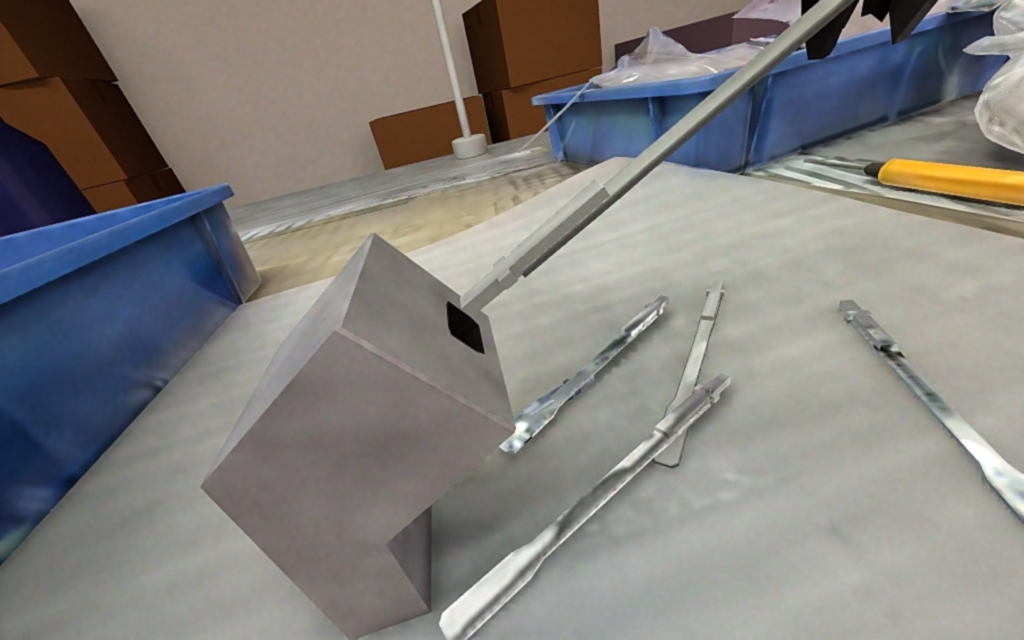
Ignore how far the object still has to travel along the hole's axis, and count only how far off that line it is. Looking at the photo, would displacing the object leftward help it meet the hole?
No

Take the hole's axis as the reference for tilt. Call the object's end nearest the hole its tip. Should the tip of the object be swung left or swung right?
It should be swung right.

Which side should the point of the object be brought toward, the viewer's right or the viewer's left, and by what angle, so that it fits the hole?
The viewer's right, 5°

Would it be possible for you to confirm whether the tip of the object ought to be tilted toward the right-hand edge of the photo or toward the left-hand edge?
It ought to be tilted toward the right-hand edge.

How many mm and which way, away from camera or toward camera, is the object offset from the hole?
7 mm toward the camera.

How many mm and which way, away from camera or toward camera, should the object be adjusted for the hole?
7 mm away from the camera.

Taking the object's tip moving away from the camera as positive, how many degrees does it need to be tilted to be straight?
2°

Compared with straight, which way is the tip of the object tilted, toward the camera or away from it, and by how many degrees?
Toward the camera, 2°
